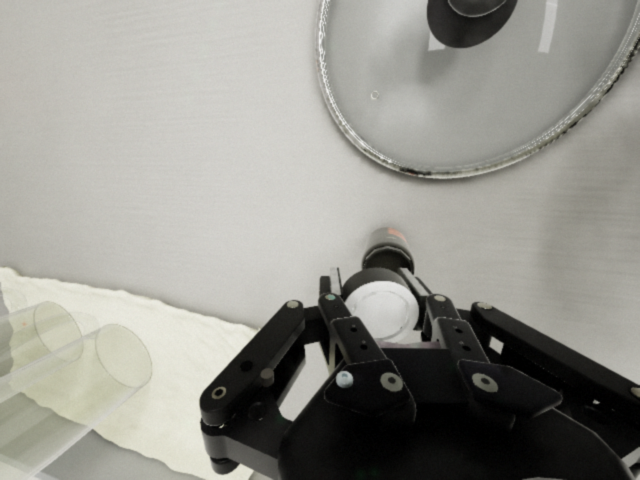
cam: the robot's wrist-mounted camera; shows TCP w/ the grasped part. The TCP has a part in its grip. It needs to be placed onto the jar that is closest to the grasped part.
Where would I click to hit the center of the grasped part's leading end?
(373,298)
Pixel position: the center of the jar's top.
(387,272)
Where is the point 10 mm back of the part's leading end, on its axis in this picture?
(377,308)
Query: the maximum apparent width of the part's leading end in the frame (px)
70
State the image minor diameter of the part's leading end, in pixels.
58
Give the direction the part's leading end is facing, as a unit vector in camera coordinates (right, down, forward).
[0.00, -0.35, 0.94]
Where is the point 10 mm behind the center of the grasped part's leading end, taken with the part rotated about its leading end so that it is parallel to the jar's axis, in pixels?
(372,306)
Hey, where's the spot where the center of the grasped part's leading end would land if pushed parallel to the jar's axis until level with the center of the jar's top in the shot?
(375,277)
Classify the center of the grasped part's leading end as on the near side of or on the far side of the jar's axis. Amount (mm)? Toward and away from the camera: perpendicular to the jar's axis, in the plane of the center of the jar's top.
4.5 mm to the far side
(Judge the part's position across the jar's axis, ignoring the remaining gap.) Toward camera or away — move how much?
4.5 mm toward the camera.
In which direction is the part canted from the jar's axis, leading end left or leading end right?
Left
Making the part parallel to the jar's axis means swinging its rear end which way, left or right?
Left
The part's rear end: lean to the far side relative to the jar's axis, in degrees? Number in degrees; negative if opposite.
8.9
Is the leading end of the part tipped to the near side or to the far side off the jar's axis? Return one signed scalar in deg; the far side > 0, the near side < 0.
-8.9
